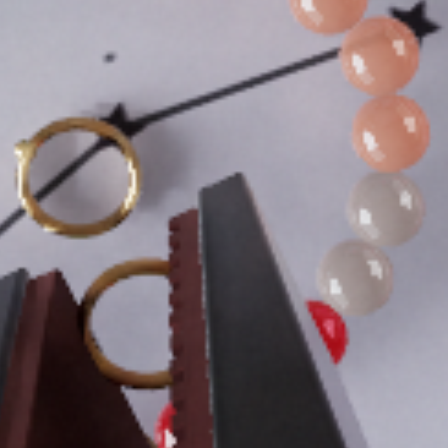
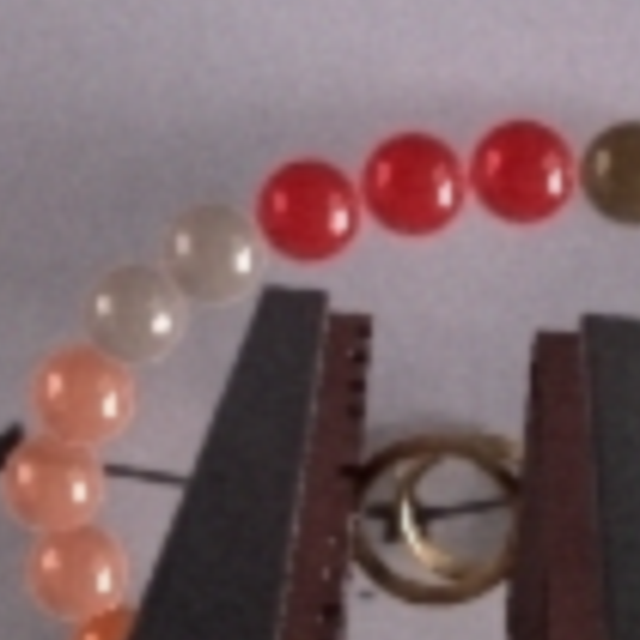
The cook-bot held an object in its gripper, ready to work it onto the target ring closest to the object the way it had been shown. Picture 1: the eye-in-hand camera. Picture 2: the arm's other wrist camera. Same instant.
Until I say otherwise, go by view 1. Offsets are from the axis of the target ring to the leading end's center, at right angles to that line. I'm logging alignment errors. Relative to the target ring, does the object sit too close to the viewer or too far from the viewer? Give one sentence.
It sits too far from the viewer.
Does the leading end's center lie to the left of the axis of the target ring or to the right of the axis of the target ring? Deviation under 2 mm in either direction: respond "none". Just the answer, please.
Right
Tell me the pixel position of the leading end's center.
[149, 315]
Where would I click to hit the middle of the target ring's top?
[74, 179]
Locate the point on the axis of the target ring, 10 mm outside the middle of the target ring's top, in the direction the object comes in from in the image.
[68, 213]
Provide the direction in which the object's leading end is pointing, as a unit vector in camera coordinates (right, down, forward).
[-0.04, -0.30, 0.95]
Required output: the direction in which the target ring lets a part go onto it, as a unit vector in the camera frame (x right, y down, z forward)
[-0.02, -0.25, 0.97]
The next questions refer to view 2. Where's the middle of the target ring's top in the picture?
[479, 520]
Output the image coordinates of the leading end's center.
[431, 514]
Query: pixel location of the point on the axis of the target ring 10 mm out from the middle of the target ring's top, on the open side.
[477, 586]
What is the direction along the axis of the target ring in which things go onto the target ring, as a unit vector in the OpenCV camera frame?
[0.06, -0.36, 0.93]
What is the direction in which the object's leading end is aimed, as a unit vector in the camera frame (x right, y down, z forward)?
[0.05, -0.30, 0.95]
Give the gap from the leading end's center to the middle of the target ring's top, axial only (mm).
17.4 mm
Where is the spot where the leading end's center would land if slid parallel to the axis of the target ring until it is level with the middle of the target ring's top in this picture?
[438, 403]
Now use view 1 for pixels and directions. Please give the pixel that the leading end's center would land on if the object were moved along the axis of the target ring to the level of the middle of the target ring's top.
[150, 246]
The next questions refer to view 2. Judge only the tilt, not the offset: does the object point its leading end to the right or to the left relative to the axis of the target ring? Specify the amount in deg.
0°
